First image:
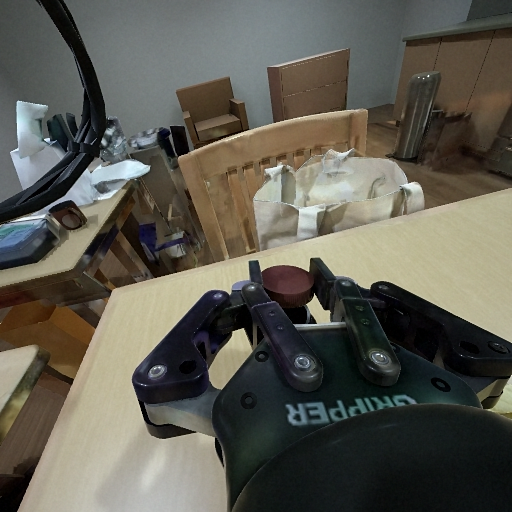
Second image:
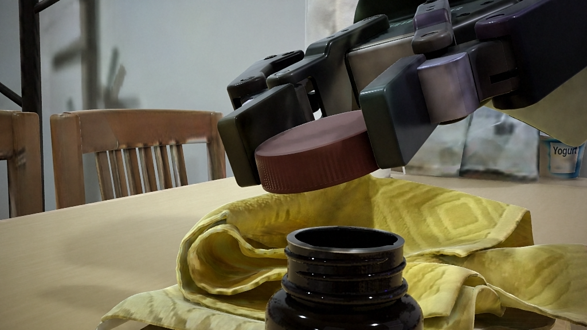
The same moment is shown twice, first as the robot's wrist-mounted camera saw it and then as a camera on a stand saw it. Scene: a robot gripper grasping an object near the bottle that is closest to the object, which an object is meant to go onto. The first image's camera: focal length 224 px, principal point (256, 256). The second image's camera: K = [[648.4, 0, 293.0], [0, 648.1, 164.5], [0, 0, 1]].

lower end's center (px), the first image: (285, 290)
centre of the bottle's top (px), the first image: (287, 314)
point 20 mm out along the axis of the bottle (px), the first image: (284, 298)
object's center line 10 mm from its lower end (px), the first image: (285, 278)
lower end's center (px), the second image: (331, 166)
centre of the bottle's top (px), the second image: (345, 237)
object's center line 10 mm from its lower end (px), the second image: (322, 133)
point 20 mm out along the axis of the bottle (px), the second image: (346, 170)
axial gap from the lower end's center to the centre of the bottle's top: 21.5 mm
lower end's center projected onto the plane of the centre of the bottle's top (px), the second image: (330, 239)
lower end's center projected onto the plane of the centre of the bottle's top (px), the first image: (288, 307)
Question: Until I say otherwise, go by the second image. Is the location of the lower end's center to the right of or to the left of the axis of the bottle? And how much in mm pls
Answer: left, 4.4 mm
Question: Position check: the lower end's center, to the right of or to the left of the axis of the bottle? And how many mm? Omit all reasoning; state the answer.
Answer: left, 4.4 mm
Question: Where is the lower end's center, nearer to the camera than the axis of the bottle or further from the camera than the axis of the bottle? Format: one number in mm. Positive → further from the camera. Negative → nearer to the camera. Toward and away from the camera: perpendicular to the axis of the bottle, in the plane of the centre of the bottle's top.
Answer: -4.7
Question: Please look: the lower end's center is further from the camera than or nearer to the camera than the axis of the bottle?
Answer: nearer
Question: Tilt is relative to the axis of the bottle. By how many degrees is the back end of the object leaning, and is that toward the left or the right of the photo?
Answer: 17°, toward the left.
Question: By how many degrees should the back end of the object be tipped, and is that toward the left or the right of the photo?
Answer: 17°, toward the right.
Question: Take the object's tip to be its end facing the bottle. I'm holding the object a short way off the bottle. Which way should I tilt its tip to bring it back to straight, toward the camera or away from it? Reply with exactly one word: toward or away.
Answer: toward
